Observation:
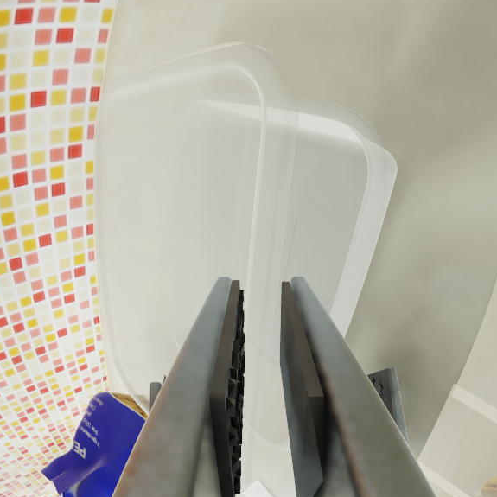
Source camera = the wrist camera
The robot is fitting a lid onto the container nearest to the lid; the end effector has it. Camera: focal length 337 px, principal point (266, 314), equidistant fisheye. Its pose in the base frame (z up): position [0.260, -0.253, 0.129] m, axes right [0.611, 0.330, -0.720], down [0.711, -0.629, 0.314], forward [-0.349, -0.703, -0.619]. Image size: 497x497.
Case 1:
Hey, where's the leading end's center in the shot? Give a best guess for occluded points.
(159, 287)

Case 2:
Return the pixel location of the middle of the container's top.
(232, 283)

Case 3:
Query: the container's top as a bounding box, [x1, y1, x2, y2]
[172, 89, 400, 465]

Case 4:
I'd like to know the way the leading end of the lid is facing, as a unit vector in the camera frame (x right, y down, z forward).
[0.68, -0.29, 0.68]

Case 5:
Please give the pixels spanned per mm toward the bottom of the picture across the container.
2.2

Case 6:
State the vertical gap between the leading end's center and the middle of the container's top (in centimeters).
3.60 cm

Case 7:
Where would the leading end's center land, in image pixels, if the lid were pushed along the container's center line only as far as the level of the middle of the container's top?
(229, 266)

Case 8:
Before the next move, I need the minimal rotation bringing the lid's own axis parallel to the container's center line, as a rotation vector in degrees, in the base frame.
[4, -2, 0]

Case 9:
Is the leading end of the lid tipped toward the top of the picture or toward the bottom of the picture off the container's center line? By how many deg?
Down, 0.9°

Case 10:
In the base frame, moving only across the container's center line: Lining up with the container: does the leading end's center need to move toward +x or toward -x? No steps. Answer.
+x

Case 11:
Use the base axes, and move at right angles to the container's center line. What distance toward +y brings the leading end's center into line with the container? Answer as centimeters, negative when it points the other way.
-0.66

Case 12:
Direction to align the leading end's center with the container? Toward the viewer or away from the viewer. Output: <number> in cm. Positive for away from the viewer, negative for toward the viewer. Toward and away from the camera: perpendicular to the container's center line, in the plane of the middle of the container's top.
0.21

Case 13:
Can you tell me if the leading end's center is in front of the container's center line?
Yes

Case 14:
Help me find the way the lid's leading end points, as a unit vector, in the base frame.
[-0.03, -0.07, -1.00]

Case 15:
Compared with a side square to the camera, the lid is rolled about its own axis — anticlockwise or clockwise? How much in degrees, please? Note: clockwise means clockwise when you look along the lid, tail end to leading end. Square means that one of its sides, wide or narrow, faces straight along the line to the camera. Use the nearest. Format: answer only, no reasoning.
Clockwise, 28.0°

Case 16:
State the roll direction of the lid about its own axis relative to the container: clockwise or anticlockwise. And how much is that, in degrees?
Anticlockwise, 6.4°

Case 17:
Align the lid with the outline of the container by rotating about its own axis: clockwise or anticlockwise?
Clockwise

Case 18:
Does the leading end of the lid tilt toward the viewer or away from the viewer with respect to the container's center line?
Away

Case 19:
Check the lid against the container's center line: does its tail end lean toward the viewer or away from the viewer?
Toward

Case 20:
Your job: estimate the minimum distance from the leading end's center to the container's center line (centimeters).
0.84 cm
